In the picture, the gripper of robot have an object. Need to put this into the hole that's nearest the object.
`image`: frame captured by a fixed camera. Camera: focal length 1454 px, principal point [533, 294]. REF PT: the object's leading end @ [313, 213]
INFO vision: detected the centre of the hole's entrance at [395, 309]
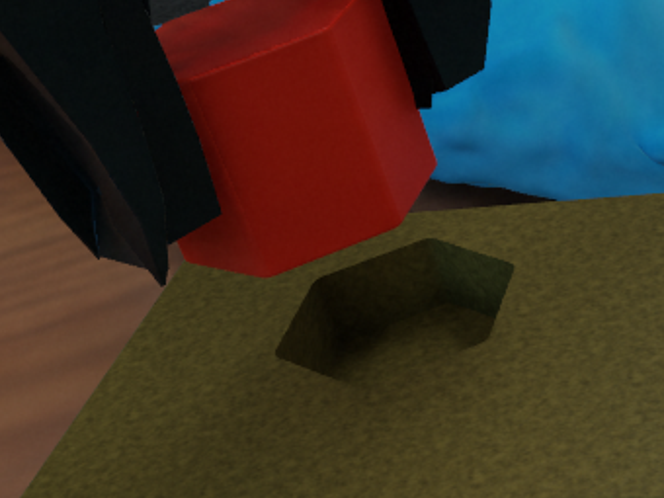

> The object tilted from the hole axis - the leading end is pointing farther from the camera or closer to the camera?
closer
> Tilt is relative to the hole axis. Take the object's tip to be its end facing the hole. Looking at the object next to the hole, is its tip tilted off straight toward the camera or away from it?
Its tip is tilted off toward the camera.
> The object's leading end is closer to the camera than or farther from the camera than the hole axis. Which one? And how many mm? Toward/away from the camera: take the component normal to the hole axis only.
3.8 mm closer
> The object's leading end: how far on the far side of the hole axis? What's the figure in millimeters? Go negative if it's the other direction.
-3.8
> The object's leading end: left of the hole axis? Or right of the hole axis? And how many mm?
6.2 mm left
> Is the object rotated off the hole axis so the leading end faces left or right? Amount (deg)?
1.8° right
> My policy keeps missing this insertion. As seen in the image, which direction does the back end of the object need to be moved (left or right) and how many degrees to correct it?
Right, 1.8 degrees
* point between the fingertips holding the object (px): [311, 177]
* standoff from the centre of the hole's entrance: 20.6 mm
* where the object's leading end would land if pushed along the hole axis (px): [358, 337]
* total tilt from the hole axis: 6.4°
